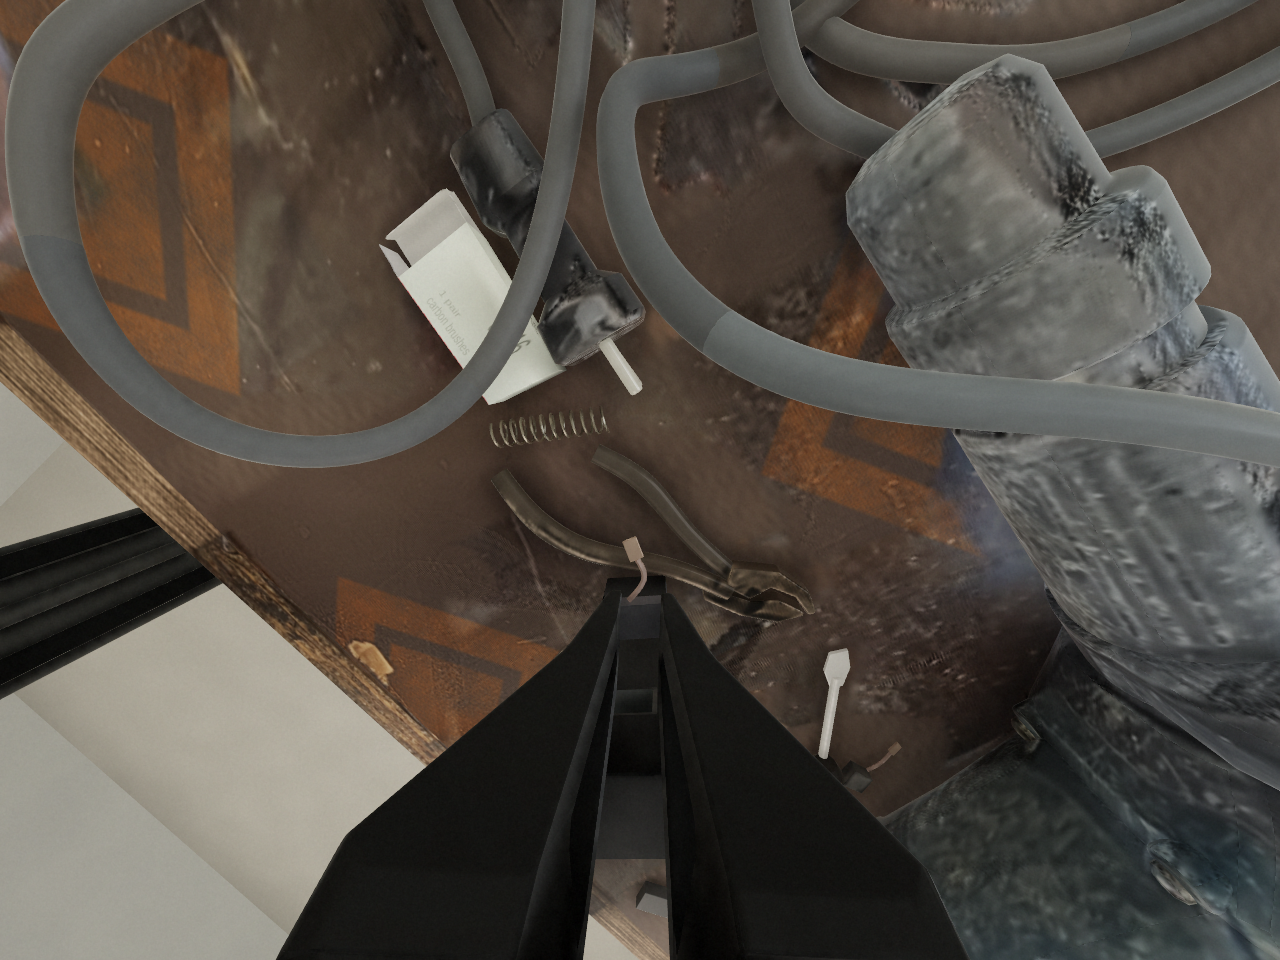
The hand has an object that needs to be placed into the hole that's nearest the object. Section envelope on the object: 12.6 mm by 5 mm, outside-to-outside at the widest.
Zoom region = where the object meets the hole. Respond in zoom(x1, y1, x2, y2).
zoom(510, 490, 820, 800)
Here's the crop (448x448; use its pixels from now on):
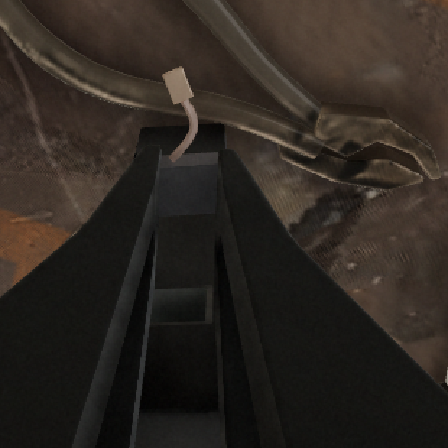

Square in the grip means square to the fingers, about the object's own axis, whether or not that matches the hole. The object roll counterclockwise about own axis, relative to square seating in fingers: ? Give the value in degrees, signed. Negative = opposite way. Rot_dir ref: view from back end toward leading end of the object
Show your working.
Across its leading end, its midline runs from (154,211) to (218,206)
Square in the fingers, that would run from (154,208) to (219,209)
So it's rolled about 10° counterclockwise
So: +10

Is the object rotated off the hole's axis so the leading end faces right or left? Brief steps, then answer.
Leading end at (187,208)
20 mm back along its center line: (188,109)
If it were straight, that would be at (177,115)
The difference has a component of 12.5 px right
At about 5.47 px/mm, that's 12.5 / 5.47 = 2.3 mm
Its back end leans asin(2.3 / 20) = 7° that way, so its leading end points left
So: Left

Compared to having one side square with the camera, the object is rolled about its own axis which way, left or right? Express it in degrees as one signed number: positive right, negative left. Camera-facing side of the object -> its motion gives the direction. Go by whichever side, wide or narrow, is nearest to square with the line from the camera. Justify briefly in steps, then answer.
Across its leading end, its midline runs from (154,211) to (218,206)
Square to the camera, that would run from (154,208) to (219,209)
So it's rolled about 9° right
So: +9

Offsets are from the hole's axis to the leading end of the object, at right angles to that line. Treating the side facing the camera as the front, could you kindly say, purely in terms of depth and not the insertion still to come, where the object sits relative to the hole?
Behind it

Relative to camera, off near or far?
Far

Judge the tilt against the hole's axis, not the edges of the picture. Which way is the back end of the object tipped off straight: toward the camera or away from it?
The back end is tipped away from the camera.

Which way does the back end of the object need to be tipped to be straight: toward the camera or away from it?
The back end needs to be tipped toward the camera.

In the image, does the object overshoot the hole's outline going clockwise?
No.

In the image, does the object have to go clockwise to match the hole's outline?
Yes.

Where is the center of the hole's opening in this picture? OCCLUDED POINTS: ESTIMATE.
(166,305)

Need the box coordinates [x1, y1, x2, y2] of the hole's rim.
[124, 287, 206, 323]

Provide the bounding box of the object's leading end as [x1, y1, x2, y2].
[153, 199, 221, 218]

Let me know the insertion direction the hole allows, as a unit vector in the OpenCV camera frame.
[0.09, 0.95, 0.29]

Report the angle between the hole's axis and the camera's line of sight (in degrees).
45

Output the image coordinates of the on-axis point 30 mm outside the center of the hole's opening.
(149,175)

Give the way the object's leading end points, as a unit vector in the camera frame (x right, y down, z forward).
[-0.01, 0.98, 0.17]

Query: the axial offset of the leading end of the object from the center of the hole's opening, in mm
20.9

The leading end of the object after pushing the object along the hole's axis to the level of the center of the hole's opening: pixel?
(196,296)

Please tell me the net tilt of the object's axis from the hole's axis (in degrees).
9
